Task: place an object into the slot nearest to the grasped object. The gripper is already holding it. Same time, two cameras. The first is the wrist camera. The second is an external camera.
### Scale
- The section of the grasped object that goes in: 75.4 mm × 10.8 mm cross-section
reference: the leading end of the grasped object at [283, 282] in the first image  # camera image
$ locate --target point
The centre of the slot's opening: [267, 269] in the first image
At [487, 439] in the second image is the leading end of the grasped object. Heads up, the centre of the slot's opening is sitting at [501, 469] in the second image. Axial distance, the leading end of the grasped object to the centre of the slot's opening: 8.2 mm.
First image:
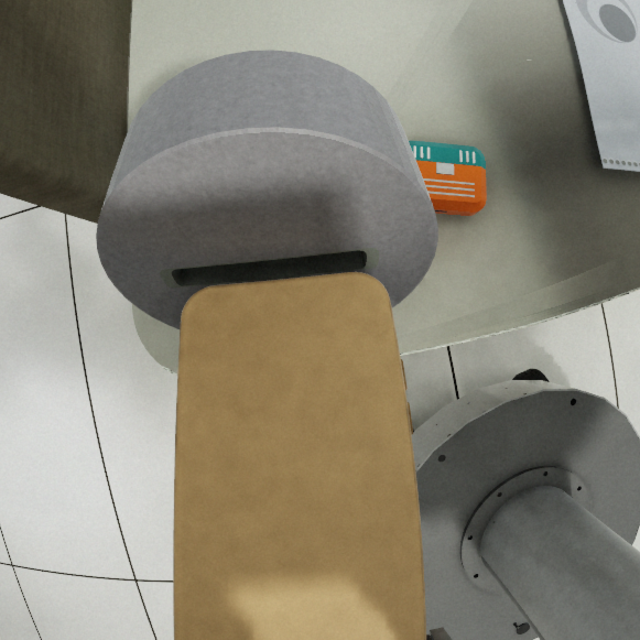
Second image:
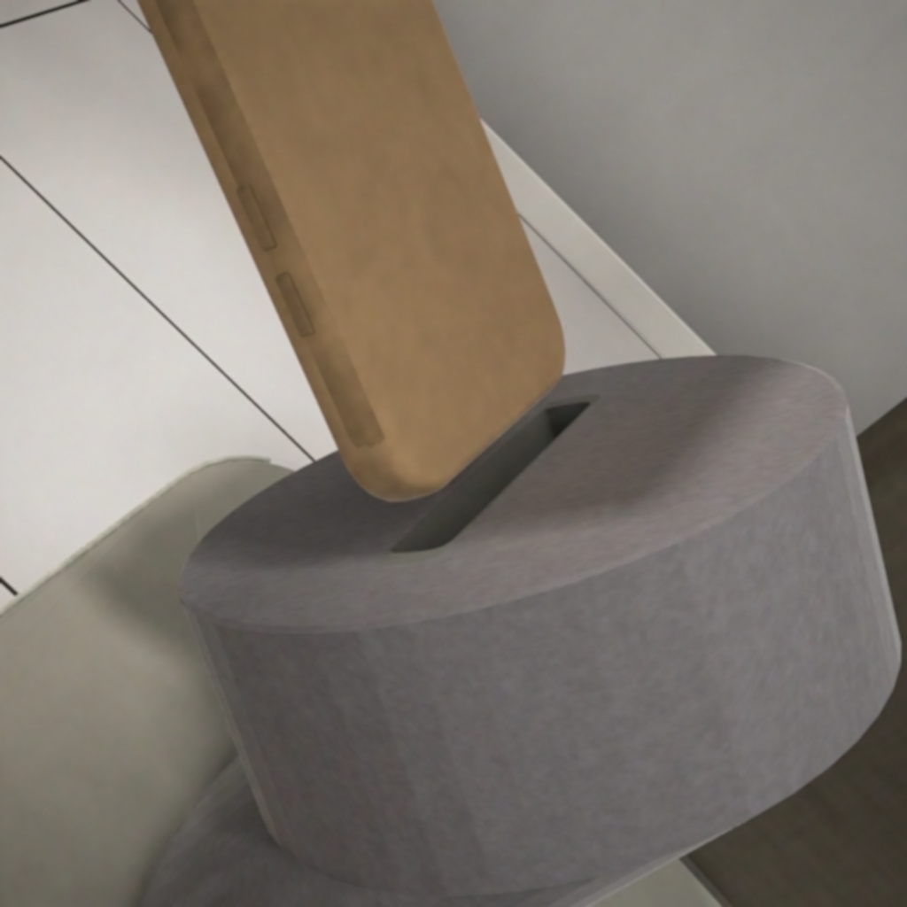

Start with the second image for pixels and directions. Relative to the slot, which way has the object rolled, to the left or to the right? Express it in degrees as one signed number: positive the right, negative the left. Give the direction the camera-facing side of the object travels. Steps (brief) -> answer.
Across its leading end, its midline runs from [465, 445] to [509, 433]
Matched to the slot, that would run from [465, 446] to [509, 433]
So it's rolled about 2° to the left
Answer: -2

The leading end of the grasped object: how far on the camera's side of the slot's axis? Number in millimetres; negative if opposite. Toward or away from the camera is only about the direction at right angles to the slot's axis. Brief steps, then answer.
The second image: leading end at [487, 439], slot at [501, 469]
The first image: leading end at [283, 282], slot at [267, 269]
Let g be the gap along the axis, d the offset away from the second image's camera, and s the offset to the right in the second image
s ≈ -1.1 mm
In the second image it looks 6.1 mm out along the axis: 0.96 g + 0.28 d = 6.1
In the first image it looks 5.5 mm across the axis (right is positive): -0.8 d - 0.6 s = 5.5
Solving: g = 8.1 mm, d = -6.0 mm
Answer: 6.0

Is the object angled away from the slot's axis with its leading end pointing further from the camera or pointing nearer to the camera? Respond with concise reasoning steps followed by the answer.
If it were straight, the object would be seen about 75° from end-on
It's seen about 78° from end-on
Its back end leans 78 - 75 = 3° further from the camera, so its leading end points nearer to the camera
Answer: Nearer

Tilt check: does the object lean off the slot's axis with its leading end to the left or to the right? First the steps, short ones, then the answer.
Leading end at [487, 439]
50 mm back along its center line: [383, 193]
If it were straight, that would be at [410, 183]
The difference has a component of 28.9 px to the left
At about 5.51 px/mm, that's 28.9 / 5.51 = 5.2 mm
Its back end leans asin(5.2 / 50) = 6° that way, so its leading end points to the right
Answer: Right
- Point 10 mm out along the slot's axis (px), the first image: [268, 291]
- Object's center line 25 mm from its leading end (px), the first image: [287, 346]
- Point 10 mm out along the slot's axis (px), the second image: [487, 421]
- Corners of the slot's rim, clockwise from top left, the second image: [386, 554], [546, 407], [594, 400], [443, 548]
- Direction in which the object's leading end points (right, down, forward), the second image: [0.38, 0.90, 0.21]
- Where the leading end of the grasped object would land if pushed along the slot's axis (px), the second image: [499, 479]
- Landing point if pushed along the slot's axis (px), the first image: [282, 265]

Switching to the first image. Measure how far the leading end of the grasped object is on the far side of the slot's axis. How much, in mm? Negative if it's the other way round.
-2.7
